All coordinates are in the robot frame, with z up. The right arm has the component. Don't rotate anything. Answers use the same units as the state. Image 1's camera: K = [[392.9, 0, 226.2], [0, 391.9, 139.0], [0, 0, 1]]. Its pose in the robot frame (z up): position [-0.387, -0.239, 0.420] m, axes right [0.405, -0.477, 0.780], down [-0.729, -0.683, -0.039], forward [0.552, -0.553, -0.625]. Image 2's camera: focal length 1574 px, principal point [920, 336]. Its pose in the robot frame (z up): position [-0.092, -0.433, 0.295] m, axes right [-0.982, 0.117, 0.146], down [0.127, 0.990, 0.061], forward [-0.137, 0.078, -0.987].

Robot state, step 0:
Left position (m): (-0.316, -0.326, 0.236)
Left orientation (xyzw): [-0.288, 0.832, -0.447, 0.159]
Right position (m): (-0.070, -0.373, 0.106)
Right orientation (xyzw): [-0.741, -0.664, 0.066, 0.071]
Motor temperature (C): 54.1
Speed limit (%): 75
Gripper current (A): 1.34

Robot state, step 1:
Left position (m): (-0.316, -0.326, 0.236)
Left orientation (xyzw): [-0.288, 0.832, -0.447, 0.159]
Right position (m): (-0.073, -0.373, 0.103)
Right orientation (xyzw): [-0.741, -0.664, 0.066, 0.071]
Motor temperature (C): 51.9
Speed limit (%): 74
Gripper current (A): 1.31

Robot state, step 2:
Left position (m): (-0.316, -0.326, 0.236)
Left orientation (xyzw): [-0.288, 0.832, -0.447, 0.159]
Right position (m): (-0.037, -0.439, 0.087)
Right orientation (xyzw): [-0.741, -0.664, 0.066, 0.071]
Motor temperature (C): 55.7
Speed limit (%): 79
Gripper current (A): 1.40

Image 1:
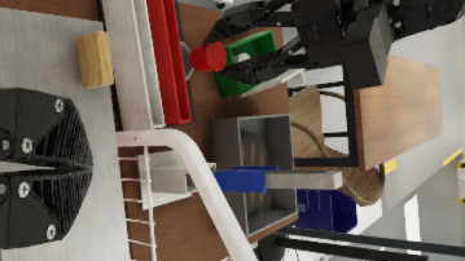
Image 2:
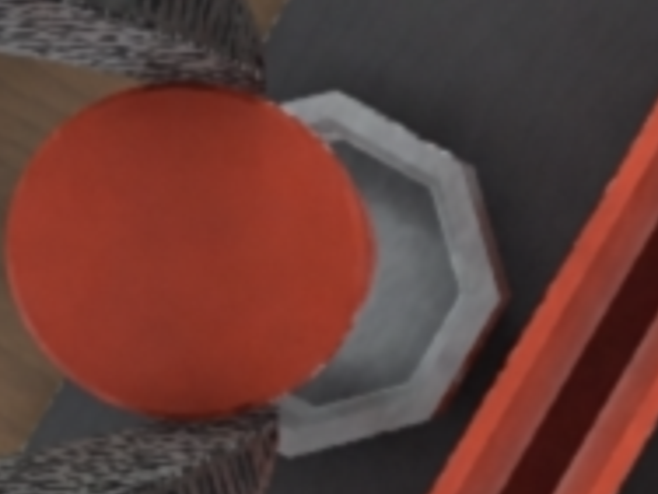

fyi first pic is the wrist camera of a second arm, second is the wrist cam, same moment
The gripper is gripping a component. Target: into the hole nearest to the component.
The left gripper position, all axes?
(-0.316, -0.326, 0.236)

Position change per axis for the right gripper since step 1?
(0.036, -0.066, -0.016)

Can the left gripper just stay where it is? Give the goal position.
(-0.316, -0.326, 0.236)

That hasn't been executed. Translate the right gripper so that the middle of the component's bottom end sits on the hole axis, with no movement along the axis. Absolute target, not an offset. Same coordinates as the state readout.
(-0.037, -0.435, 0.087)

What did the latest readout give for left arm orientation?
[-0.288, 0.832, -0.447, 0.159]
